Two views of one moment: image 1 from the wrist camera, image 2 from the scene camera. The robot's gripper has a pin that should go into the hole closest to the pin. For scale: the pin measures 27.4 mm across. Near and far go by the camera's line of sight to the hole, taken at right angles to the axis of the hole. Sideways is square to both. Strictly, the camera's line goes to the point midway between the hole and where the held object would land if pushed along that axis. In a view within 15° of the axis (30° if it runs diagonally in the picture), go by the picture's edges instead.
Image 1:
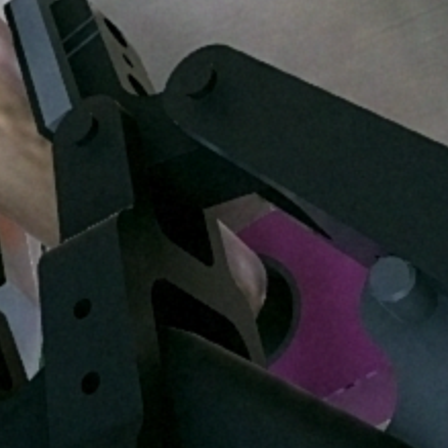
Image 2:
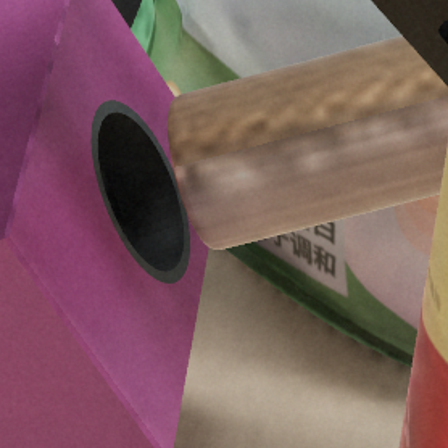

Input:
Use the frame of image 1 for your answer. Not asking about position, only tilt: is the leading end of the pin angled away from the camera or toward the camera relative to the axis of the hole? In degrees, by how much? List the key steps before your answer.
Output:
If it were straight, the pin would be seen about 34° from end-on
It's seen about 44° from end-on
Its tail end leans 44 - 34 = 10° away from the camera, so its leading end points toward the camera
=> 10° toward
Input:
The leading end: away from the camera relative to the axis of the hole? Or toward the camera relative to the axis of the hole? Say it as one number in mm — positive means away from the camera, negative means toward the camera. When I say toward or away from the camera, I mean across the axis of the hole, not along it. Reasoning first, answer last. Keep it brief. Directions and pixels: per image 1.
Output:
Image 1: leading end at [220, 299], hole at [239, 313]
Image 2: leading end at [192, 174], hole at [141, 191]
Let g be the gap along the axis, d the offset away from image 1's camera, and s the offset downward in image 1
s ≈ 0.0 mm
In image 1 it looks 5.8 mm out along the axis: 0.54 g + 0.84 d = 5.8
In image 2 it looks 9.2 mm out along the axis: 0.92 g + 0.33 d + 0.21 s = 9.2
Solving: g = 9.8 mm, d = 0.6 mm
=> 0.6
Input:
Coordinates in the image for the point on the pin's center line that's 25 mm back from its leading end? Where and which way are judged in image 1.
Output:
[158, 249]
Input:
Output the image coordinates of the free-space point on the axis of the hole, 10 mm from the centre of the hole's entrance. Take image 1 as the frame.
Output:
[221, 300]
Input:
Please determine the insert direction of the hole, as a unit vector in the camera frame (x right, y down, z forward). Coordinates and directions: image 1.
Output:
[0.46, 0.44, 0.77]
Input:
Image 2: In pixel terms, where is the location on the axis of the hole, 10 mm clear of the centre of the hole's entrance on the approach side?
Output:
[191, 172]
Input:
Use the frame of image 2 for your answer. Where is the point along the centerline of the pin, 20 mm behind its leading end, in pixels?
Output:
[303, 145]
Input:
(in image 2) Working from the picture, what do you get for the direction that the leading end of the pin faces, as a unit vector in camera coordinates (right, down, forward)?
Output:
[-0.94, 0.24, 0.25]
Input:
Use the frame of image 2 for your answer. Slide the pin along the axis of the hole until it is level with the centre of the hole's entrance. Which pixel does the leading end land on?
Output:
[143, 192]
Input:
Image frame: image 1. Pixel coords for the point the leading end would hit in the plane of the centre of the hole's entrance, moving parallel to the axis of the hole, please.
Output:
[237, 312]
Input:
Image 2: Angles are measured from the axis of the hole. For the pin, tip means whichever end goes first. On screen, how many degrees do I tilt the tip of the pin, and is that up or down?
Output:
6°, down
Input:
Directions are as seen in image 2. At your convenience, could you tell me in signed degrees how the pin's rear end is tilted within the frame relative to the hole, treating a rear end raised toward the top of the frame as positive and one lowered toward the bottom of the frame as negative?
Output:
-6°
